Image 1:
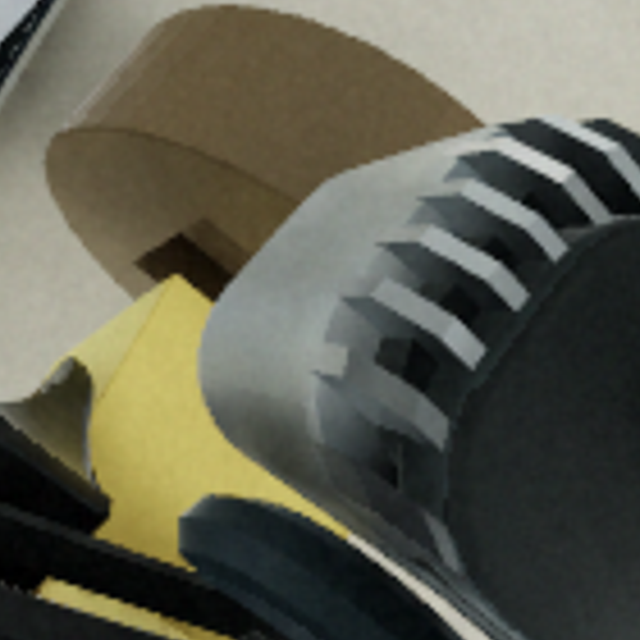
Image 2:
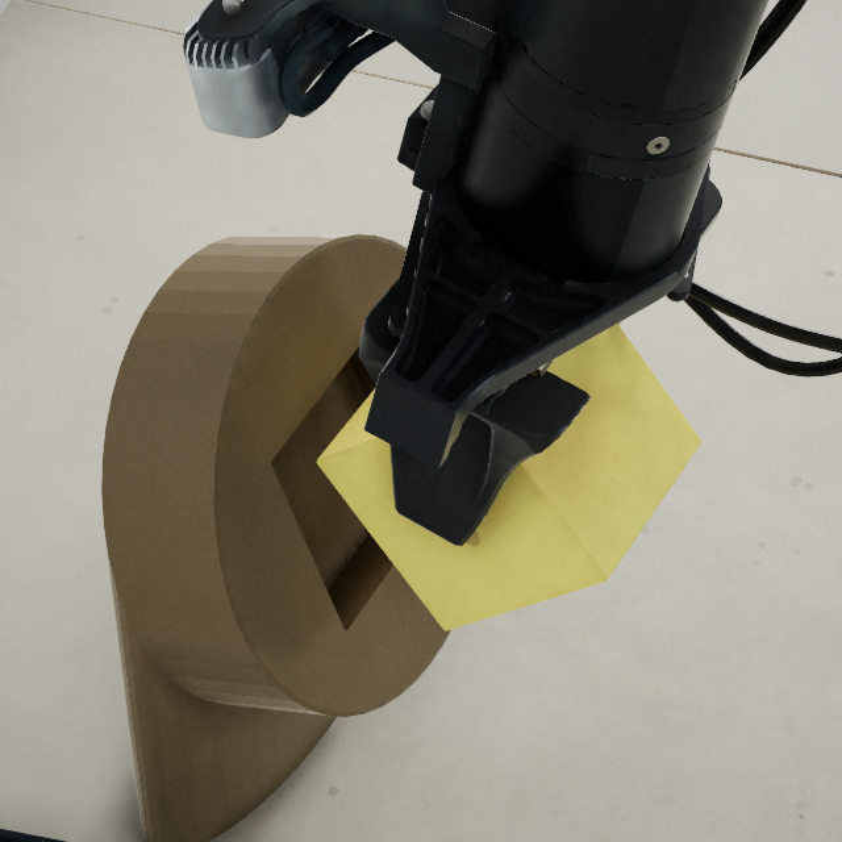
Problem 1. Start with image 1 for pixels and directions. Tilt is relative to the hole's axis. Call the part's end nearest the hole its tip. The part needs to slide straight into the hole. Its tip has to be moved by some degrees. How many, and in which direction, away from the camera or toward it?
20 degrees, toward the camera.
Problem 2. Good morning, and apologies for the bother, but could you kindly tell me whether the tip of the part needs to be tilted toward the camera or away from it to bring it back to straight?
Toward
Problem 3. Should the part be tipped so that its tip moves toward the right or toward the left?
Its tip should move toward the right.
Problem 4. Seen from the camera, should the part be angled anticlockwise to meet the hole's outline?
Yes
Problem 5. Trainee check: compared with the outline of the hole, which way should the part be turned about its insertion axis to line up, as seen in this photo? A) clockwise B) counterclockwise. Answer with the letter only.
B
